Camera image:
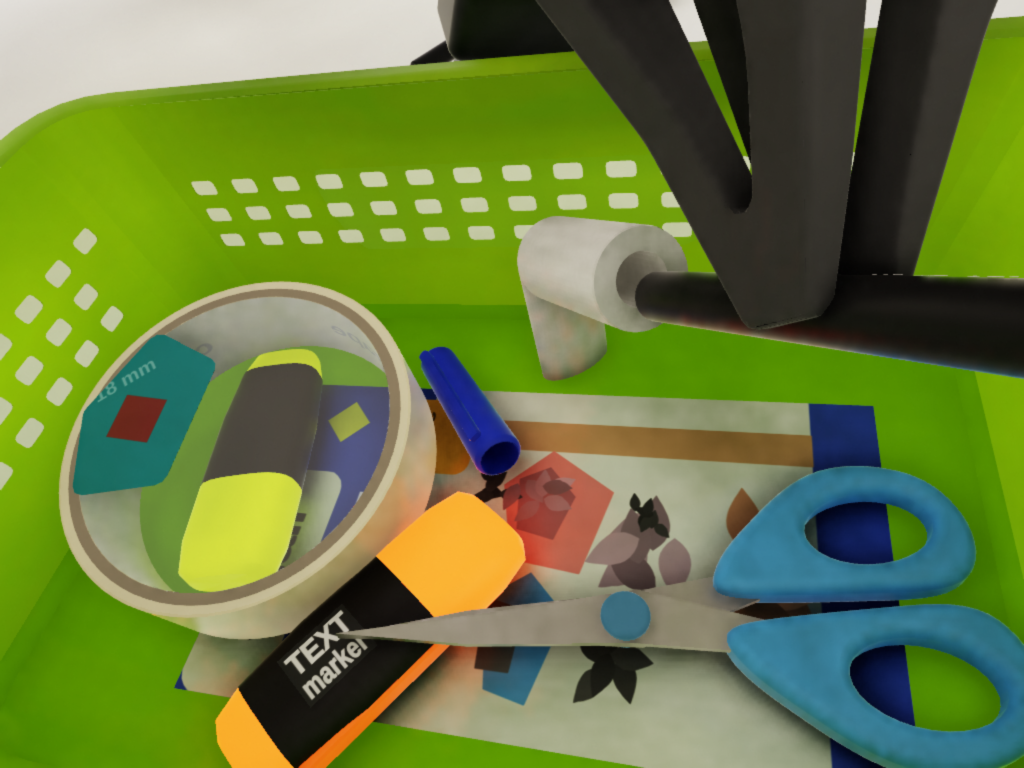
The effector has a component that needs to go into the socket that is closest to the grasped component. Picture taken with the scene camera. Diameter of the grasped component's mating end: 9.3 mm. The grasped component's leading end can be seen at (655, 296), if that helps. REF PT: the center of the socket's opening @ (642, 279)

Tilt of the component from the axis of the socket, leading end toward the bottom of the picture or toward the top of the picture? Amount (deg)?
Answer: 5.0° down
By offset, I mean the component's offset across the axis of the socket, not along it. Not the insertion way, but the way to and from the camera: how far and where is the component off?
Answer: 0.9 mm too far from the camera
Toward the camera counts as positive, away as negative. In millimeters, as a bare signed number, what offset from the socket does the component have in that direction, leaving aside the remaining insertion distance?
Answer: -0.9
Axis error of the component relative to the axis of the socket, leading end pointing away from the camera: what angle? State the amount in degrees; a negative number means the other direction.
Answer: 3.1
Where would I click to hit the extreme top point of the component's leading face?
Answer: (661, 271)
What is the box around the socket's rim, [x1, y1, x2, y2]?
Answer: [615, 250, 667, 308]
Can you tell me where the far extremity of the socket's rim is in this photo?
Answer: (666, 286)
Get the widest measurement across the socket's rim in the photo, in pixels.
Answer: 59
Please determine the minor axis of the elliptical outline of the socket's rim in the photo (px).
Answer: 51
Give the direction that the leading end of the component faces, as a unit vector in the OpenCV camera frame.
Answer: [-0.29, -0.15, 0.94]
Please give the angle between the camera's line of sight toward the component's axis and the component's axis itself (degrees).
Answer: 28.0
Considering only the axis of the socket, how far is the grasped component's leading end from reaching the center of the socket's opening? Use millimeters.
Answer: 5.0 mm
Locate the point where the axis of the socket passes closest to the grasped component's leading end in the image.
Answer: (654, 282)
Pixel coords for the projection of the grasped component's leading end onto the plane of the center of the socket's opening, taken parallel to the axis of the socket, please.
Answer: (642, 292)
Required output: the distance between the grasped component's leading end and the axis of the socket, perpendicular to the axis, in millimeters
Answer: 2.5
